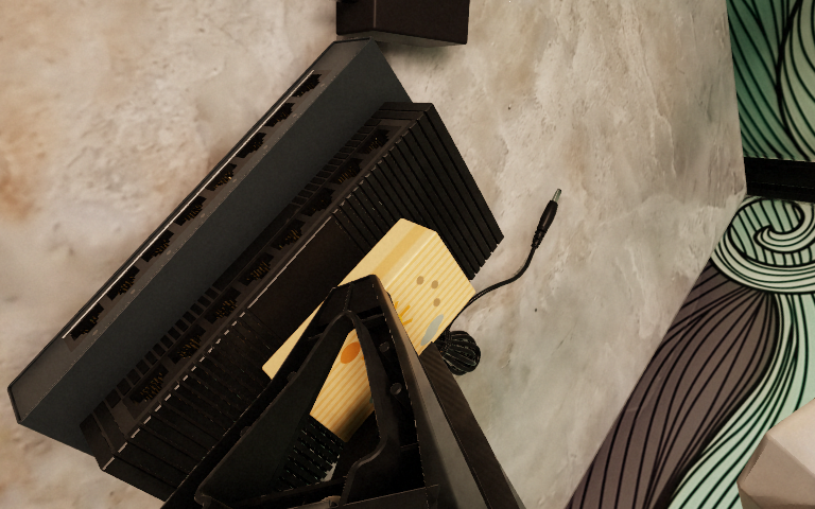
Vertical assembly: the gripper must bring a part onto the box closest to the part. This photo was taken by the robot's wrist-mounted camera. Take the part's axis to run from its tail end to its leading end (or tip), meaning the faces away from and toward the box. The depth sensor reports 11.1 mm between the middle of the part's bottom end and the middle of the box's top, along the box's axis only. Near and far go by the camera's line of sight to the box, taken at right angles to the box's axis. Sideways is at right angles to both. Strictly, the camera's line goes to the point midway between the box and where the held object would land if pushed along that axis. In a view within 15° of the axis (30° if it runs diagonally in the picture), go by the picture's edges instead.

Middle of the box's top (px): [352, 326]
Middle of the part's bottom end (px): [359, 316]
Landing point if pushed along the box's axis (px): [339, 306]

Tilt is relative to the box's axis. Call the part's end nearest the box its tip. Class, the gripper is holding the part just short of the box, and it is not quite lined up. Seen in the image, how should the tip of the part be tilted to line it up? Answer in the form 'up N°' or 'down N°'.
down 5°

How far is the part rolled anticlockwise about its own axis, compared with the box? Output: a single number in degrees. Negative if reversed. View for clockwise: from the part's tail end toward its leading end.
1

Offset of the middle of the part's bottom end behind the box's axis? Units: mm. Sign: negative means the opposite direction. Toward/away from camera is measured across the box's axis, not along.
-9

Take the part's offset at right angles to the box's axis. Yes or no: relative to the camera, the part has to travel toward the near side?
No

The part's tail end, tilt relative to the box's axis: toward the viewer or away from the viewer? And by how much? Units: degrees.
1 degree toward

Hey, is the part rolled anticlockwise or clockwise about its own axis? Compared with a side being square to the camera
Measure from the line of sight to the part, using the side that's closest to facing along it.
Clockwise
